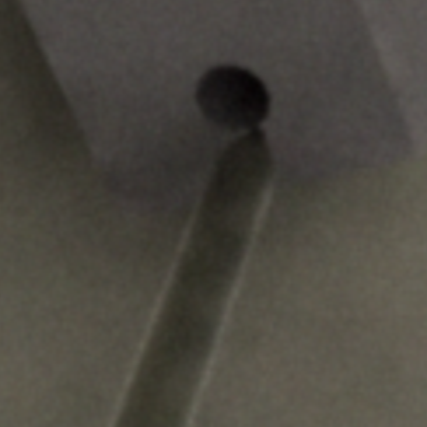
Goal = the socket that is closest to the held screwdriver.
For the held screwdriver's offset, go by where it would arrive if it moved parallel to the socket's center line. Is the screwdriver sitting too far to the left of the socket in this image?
No
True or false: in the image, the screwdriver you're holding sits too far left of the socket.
False
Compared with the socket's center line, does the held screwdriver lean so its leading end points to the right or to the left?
left
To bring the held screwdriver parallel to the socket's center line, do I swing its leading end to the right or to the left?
right
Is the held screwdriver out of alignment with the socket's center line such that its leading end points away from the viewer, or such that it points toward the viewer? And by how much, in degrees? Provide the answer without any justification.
4 deg away
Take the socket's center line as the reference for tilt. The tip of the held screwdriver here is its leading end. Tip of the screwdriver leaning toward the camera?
No
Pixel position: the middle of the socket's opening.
(232, 98)
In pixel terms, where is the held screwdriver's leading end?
(258, 133)
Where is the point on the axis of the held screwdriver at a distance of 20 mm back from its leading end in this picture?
(209, 264)
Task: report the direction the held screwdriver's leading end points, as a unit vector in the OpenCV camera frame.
[0.23, -0.58, 0.78]
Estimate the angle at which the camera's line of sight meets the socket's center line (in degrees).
34
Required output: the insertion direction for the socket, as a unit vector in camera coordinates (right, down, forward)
[0.28, -0.61, 0.74]
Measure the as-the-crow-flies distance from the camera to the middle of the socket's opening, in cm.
19.7 cm
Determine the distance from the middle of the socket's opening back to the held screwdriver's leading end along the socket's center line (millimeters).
3.0
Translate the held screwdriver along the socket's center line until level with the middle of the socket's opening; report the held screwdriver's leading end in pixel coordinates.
(266, 114)
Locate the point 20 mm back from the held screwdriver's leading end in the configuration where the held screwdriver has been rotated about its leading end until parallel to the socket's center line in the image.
(193, 273)
